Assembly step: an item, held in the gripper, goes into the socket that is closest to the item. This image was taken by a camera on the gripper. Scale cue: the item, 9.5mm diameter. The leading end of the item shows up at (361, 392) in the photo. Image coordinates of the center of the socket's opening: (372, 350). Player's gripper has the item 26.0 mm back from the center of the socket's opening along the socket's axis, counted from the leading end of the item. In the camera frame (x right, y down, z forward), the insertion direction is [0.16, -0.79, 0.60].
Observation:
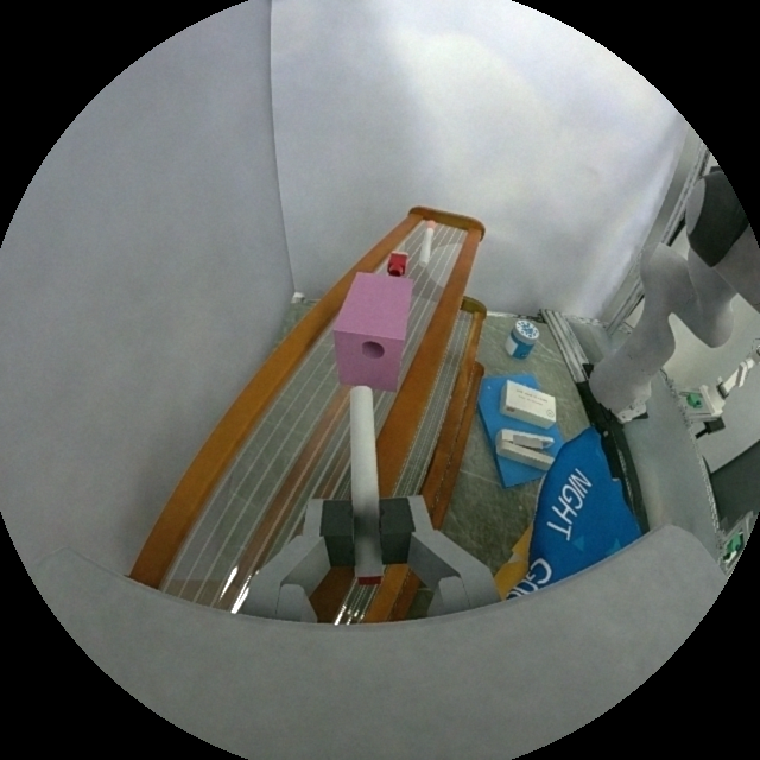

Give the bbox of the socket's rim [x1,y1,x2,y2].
[360, 341, 384, 358]
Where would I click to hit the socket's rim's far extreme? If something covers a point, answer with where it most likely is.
(370, 358)
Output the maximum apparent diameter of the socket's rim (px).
25
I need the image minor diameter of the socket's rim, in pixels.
17
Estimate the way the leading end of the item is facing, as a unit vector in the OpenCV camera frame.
[-0.06, -0.78, 0.62]
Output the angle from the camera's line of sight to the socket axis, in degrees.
48
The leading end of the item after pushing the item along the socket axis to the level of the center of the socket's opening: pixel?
(371, 350)
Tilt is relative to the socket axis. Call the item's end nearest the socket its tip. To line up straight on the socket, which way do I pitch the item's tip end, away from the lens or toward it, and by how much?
Toward the lens, 4°
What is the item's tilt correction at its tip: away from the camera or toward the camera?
The tip needs 4° toward the camera.
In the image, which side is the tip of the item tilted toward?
Left
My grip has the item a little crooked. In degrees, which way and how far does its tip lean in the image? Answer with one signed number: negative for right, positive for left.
12°
